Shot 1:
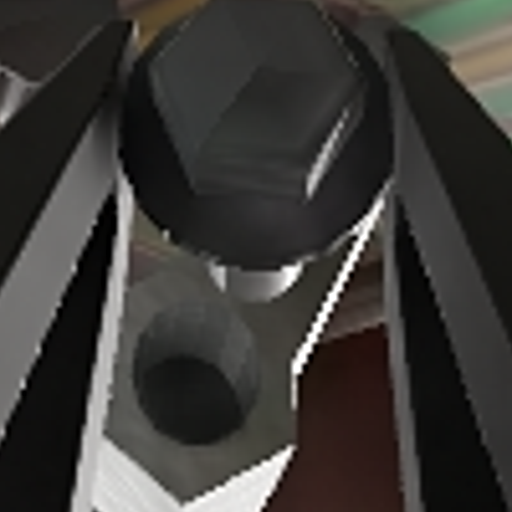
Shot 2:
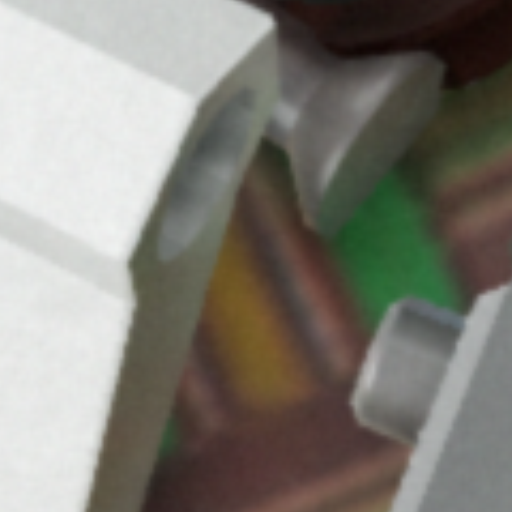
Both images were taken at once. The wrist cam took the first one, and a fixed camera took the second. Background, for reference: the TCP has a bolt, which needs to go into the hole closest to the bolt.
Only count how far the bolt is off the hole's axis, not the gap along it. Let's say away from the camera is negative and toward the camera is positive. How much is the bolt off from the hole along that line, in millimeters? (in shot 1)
-7.7 mm
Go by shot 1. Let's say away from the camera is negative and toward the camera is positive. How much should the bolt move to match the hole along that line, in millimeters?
+7.7 mm
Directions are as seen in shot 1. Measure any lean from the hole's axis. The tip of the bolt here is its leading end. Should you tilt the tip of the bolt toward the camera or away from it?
away
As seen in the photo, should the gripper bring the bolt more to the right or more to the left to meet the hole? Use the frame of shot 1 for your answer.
It should bring it more to the left.
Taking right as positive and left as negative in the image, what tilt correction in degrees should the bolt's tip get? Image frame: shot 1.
-6°
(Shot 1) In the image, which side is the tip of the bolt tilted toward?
Right
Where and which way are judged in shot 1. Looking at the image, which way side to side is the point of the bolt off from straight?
Right
